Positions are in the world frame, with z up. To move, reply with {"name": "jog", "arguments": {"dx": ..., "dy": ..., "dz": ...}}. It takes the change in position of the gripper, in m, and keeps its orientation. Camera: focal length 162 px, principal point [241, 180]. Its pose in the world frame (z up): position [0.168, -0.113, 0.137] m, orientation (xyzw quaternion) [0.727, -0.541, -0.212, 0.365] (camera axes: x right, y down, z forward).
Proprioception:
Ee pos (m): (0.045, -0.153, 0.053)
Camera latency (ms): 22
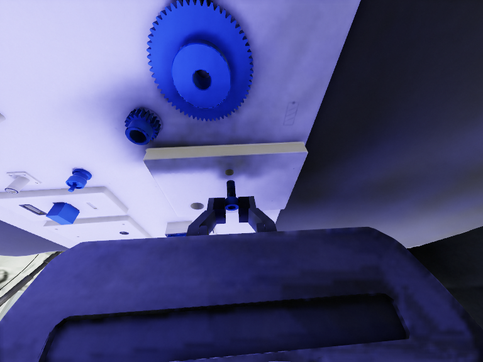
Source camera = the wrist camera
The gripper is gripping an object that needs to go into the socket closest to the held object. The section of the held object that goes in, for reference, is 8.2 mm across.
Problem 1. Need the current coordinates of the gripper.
(0.045, -0.153, 0.053)

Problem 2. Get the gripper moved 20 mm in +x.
{"name": "jog", "arguments": {"dx": 0.020, "dy": 0.000, "dz": 0.000}}
